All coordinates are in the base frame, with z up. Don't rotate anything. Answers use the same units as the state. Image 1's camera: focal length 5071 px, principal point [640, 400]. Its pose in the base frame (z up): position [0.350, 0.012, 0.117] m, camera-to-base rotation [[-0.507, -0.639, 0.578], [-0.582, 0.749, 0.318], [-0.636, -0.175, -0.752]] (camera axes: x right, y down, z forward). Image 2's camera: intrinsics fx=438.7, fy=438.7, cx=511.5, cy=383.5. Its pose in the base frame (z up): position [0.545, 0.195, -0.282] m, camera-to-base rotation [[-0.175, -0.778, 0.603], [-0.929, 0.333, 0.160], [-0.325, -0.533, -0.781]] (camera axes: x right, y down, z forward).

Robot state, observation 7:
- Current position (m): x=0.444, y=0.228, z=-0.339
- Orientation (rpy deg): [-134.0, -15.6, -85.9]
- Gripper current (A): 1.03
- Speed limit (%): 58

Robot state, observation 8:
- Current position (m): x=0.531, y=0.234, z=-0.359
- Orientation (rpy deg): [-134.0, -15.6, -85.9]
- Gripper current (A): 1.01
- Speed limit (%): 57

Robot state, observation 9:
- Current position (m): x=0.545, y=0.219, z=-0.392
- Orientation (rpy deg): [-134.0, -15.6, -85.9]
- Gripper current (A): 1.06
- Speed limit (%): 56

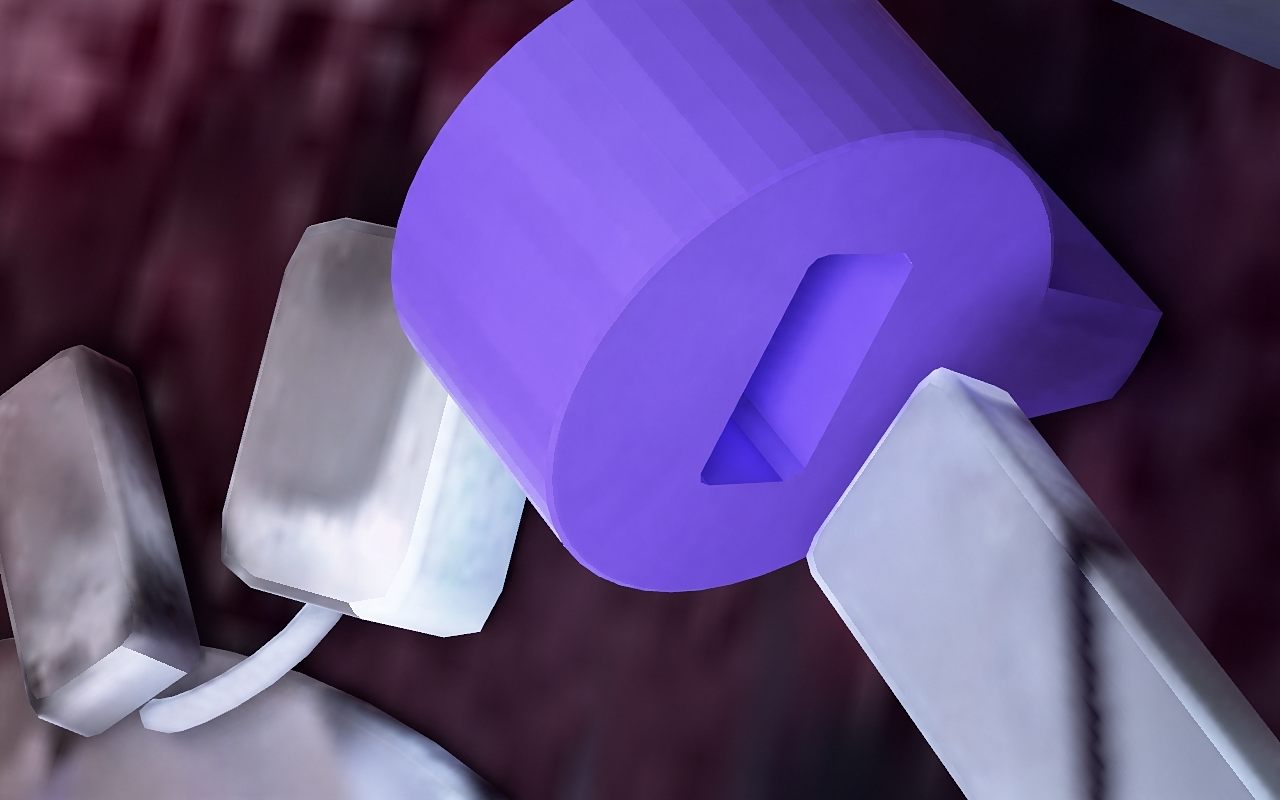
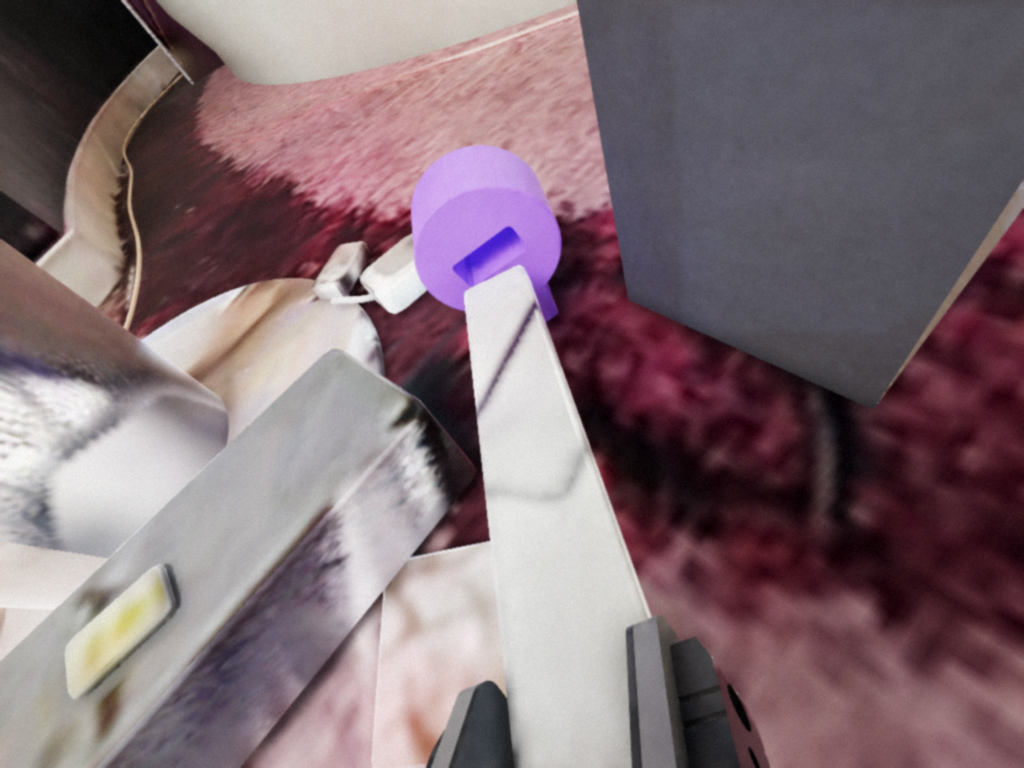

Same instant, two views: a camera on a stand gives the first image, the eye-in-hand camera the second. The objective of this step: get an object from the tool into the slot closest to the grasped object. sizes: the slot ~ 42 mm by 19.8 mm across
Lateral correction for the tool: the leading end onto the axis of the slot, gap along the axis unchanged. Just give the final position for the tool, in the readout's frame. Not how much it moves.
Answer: x=0.545, y=0.218, z=-0.387
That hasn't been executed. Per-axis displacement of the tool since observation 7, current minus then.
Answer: x=0.101, y=-0.009, z=-0.053
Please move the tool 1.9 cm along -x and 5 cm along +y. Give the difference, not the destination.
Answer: x=-0.019, y=0.050, z=0.000
